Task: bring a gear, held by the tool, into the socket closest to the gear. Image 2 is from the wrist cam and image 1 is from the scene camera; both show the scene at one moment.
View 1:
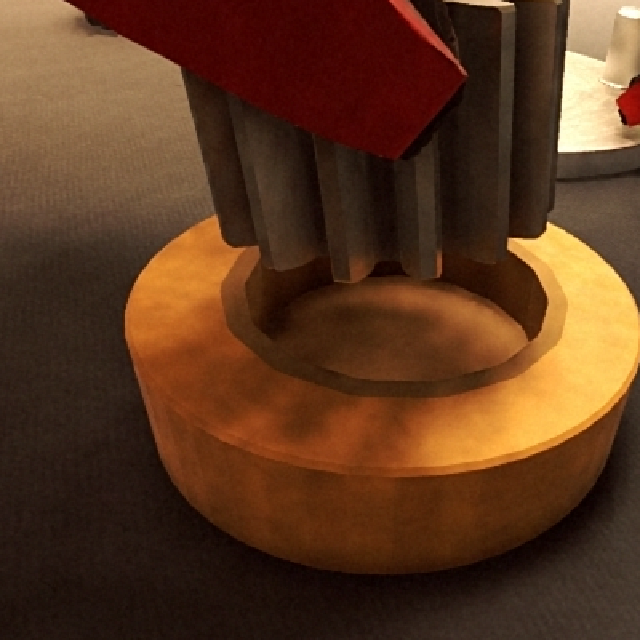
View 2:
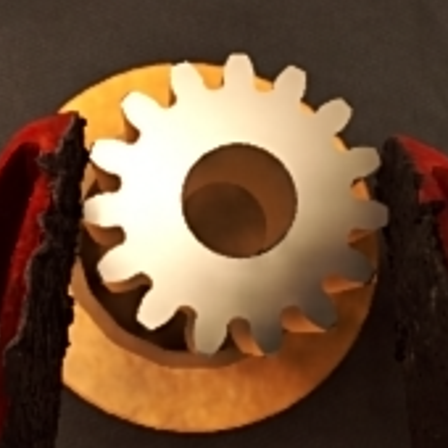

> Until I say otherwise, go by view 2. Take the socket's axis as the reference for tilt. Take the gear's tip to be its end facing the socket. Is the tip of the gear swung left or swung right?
It's swung right.
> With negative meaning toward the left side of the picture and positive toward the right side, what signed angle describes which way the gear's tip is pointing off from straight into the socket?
+3°
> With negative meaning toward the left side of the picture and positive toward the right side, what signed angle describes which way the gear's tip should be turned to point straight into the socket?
-3°
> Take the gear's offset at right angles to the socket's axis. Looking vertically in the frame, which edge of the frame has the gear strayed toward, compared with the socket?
The bottom edge
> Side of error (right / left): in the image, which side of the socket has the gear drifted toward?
Right
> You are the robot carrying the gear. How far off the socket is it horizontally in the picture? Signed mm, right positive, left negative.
+3.1 mm
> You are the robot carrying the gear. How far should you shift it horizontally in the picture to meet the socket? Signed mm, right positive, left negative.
-3.1 mm
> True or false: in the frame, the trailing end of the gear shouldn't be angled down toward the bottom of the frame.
True
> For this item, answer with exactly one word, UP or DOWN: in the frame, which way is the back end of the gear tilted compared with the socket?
DOWN
